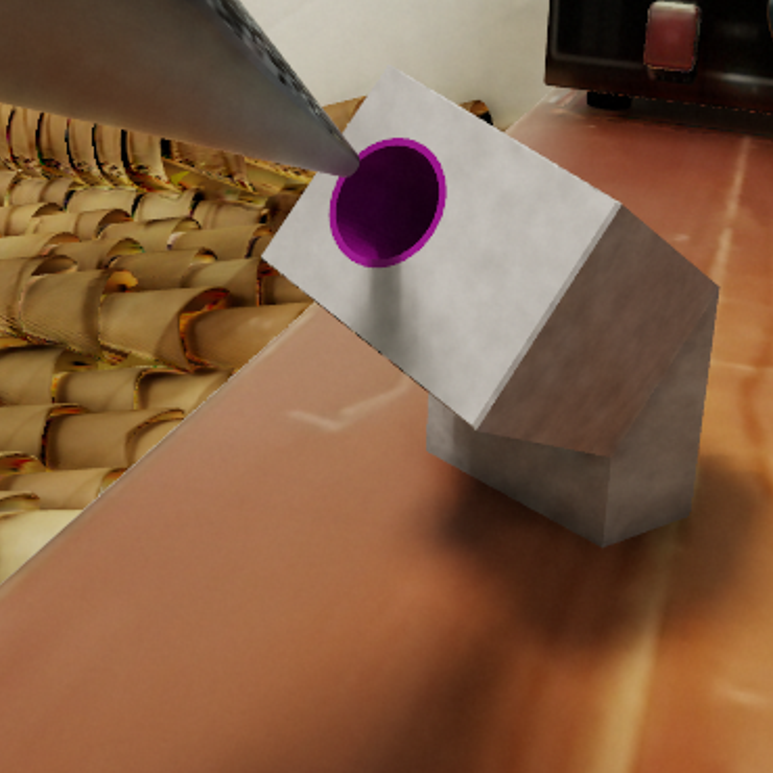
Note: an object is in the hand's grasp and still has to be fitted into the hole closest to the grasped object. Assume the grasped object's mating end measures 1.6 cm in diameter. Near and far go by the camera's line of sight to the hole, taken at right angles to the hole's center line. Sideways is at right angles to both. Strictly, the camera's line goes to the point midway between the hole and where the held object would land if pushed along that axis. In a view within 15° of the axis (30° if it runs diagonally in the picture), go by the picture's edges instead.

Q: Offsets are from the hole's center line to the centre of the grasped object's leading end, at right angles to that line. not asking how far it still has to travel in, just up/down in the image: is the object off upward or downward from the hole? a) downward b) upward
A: b

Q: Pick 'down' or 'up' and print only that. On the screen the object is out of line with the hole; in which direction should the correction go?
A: down

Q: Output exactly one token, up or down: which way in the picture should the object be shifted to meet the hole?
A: down

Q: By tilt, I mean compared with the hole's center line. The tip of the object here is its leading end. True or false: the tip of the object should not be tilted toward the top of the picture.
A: False

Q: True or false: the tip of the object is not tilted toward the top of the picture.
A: True

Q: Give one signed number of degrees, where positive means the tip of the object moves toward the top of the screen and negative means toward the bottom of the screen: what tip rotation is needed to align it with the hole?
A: 2
